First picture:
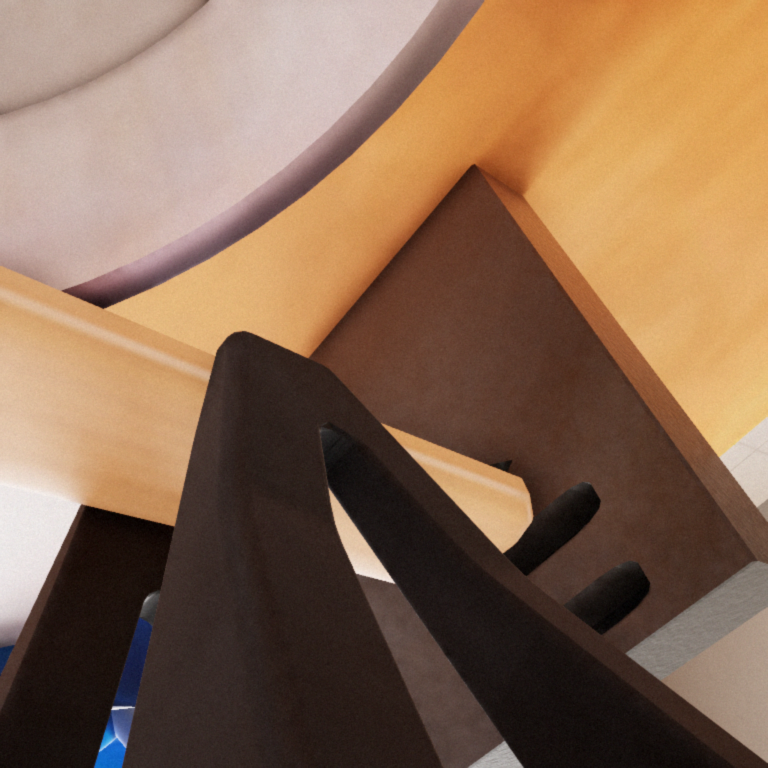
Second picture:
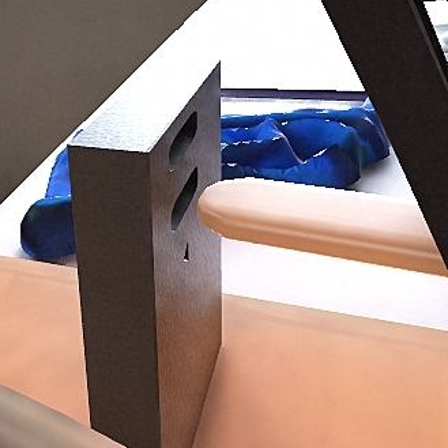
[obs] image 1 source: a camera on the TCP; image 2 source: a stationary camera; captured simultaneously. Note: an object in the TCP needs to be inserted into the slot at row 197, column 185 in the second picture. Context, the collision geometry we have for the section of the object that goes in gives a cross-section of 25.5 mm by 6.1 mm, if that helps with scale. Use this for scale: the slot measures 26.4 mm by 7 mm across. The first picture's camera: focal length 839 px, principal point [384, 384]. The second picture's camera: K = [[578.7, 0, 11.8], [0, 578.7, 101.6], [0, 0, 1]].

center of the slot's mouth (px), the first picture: [534, 543]
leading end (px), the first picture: [495, 544]
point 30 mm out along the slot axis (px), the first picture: [395, 506]
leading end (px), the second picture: [202, 200]
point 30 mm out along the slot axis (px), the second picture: [334, 216]
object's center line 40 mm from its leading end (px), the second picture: [408, 226]
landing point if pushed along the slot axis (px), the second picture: [190, 199]
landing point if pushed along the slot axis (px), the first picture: [507, 547]
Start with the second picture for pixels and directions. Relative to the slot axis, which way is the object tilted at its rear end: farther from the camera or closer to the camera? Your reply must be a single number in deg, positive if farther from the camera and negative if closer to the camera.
-4
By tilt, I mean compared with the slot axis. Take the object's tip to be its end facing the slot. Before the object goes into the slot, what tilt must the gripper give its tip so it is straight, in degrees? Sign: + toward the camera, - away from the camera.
+4°
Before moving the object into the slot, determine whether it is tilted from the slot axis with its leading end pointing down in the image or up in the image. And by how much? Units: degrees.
0 degrees
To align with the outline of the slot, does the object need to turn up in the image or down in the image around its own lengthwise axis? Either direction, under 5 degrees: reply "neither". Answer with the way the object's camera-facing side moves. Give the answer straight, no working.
neither
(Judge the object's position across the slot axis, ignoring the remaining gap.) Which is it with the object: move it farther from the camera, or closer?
Move it closer to the camera, 5.4 mm.
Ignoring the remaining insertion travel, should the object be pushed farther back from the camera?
No.
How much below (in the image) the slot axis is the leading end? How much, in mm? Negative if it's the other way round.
0.1
